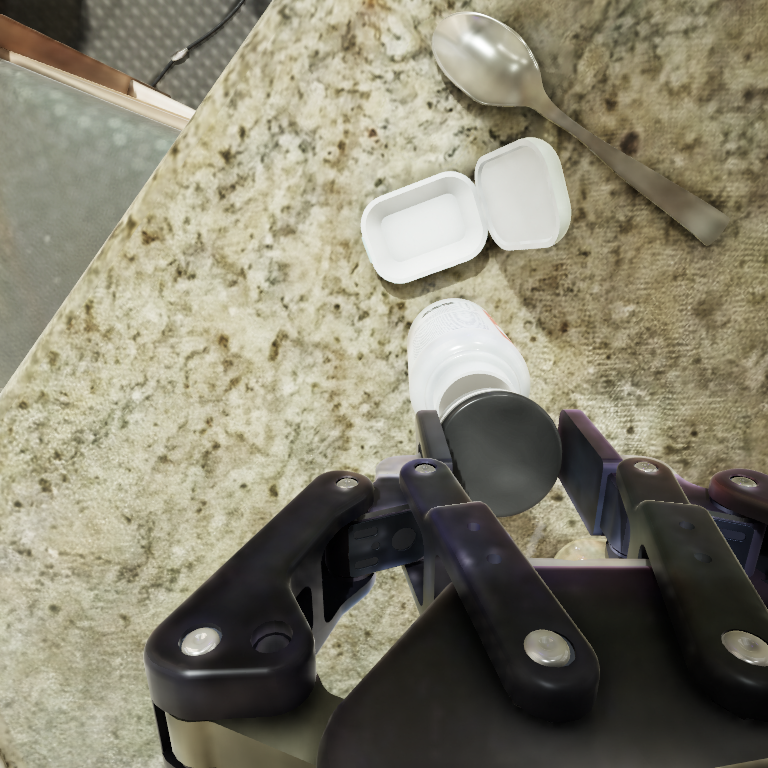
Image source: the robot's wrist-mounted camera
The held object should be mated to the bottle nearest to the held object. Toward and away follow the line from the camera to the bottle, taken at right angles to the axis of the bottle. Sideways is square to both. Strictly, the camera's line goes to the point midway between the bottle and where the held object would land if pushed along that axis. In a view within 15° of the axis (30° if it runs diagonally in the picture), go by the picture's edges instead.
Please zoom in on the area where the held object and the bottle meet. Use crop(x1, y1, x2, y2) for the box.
crop(390, 340, 590, 540)
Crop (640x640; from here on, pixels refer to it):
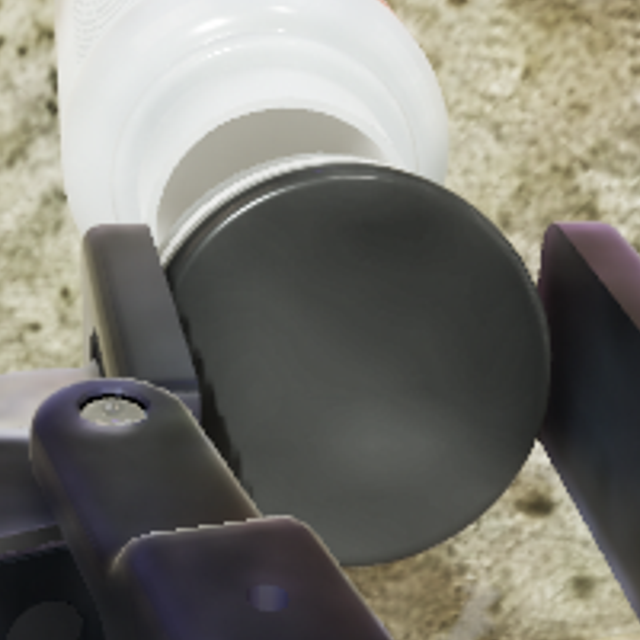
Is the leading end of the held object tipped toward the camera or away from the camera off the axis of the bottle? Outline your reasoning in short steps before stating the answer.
Leading end at (321, 341)
10 mm back along its center line: (339, 361)
If it were straight, that would be at (337, 385)
The difference has a component of 20.6 px toward the camera
At about 9.05 px/mm, that's 20.6 / 9.05 = 2.3 mm
Its rear end leans asin(2.3 / 10) = 13° that way, so its leading end points away from the camera
Answer: Away
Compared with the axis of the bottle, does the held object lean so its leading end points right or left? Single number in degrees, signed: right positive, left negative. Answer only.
-6
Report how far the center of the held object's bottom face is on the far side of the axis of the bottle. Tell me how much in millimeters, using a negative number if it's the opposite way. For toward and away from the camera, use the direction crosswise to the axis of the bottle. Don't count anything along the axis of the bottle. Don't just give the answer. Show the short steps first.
Leading end at (321, 341), bottle at (280, 226)
Gap along the axis ≈ 22.5 mm
Pushed straight on, it lands at (290, 258)
Its miss has a component of 33.0 px away from the camera
Scale that way ≈ 7.86 px/mm
Offset = 33.0 / 7.86 = 4.2 mm
Answer: 4.2
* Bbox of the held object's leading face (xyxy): [130, 152, 512, 528]
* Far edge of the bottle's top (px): (323, 342)
